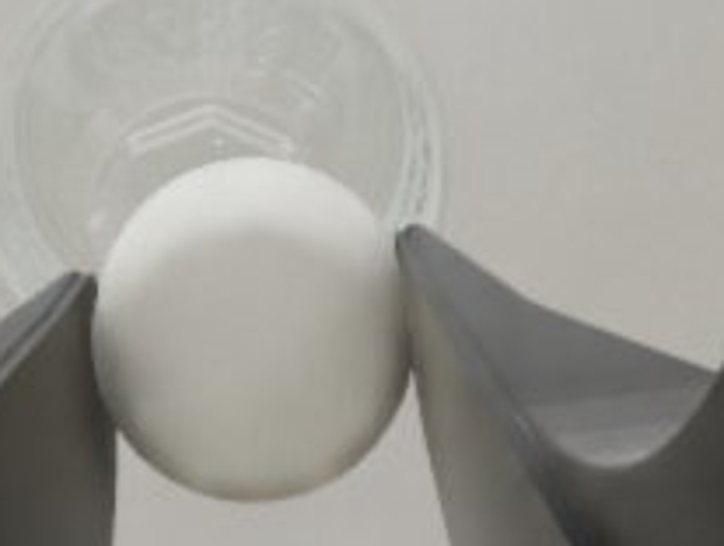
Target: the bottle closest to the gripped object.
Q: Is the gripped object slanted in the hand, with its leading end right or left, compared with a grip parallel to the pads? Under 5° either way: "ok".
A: ok
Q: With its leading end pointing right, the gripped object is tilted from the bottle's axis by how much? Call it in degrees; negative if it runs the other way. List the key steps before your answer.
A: Leading end at (254, 310)
10 mm back along its center line: (252, 345)
If it were straight, that would be at (257, 336)
The difference has a component of 5.0 px left
At about 11.67 px/mm, that's 5.0 / 11.67 = 0.4 mm
Its tail end leans asin(0.4 / 10) = 2° that way, so its leading end points right
=> 2
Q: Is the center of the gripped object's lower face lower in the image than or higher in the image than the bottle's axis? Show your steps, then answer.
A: Leading end at (254, 310), bottle at (208, 231)
Gap along the axis ≈ 8.4 mm
Pushed straight on, it lands at (252, 291)
Its miss has a component of 60.1 px down in the image
Scale that way ≈ 10.23 px/mm
Offset = 60.1 / 10.23 = 5.9 mm
=> Lower
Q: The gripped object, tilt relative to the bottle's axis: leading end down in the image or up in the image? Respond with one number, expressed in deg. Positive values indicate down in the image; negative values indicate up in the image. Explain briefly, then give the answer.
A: Leading end at (254, 310)
10 mm back along its center line: (252, 345)
If it were straight, that would be at (257, 336)
The difference has a component of 9.9 px down in the image
At about 11.64 px/mm, that's 9.9 / 11.64 = 0.9 mm
Its tail end leans asin(0.9 / 10) = 5° that way, so its leading end points up in the image
=> -5
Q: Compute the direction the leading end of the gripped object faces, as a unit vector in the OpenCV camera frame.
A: [0.02, -0.10, 0.99]
